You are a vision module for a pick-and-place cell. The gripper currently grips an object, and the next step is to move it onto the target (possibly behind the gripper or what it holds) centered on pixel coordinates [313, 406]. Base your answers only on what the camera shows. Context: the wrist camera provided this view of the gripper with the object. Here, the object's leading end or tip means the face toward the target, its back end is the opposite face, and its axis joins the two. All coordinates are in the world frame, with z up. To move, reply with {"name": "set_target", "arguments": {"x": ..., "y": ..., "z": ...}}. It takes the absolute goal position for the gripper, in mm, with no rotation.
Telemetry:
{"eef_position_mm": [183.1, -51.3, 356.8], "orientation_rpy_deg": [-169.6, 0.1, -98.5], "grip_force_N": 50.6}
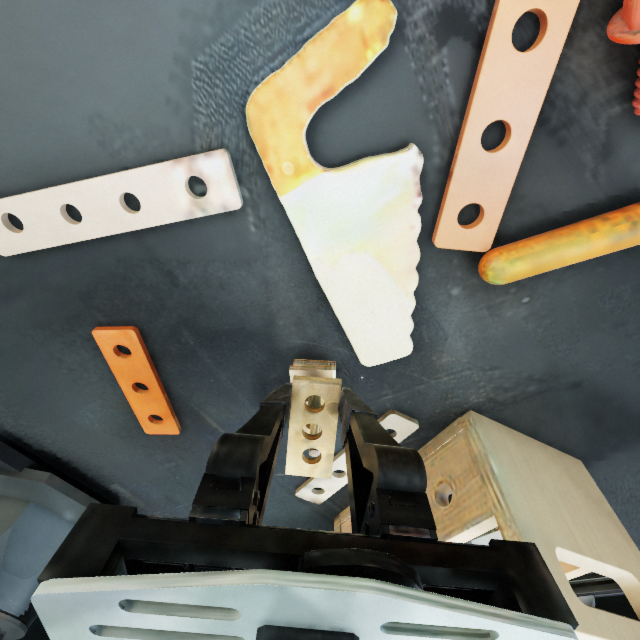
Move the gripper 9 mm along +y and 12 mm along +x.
{"name": "set_target", "arguments": {"x": 195.1, "y": -42.3, "z": 356.8}}
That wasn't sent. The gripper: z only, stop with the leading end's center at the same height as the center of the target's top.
{"name": "set_target", "arguments": {"x": 183.1, "y": -51.3, "z": 328.1}}
